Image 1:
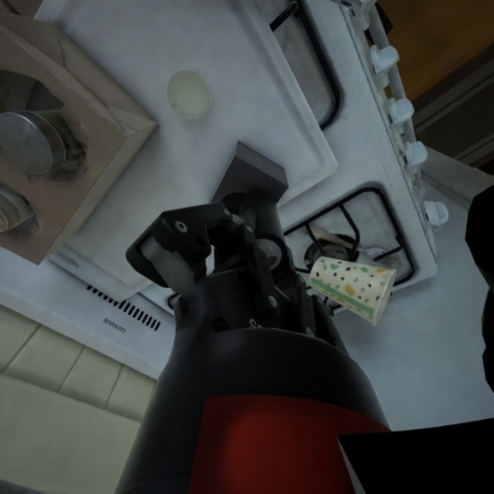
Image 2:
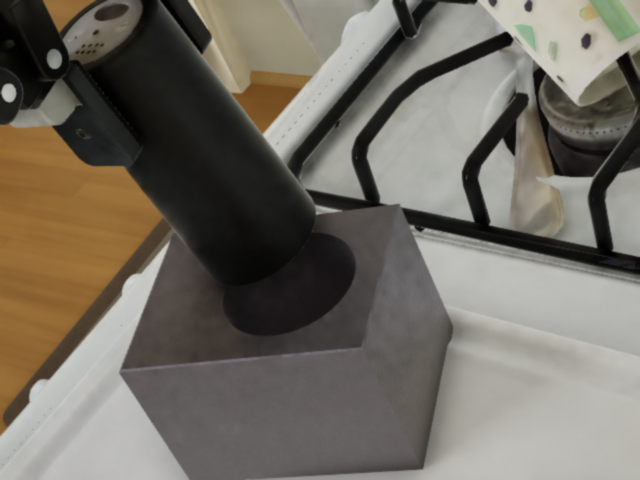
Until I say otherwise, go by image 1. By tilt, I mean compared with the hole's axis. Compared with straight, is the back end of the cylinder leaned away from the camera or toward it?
Toward the camera

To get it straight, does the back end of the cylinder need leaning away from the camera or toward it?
Away from the camera

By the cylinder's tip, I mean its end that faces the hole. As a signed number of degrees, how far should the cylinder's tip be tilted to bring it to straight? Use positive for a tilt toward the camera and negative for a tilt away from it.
+8°

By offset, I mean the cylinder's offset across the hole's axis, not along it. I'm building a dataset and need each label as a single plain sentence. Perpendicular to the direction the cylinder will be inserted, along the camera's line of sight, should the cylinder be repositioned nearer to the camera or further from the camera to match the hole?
It should be repositioned further from the camera.

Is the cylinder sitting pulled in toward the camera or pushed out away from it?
Pulled in toward the camera, 3.0 mm.

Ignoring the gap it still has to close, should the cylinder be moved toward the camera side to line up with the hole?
No

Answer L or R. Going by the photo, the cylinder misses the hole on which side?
R

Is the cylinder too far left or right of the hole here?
right
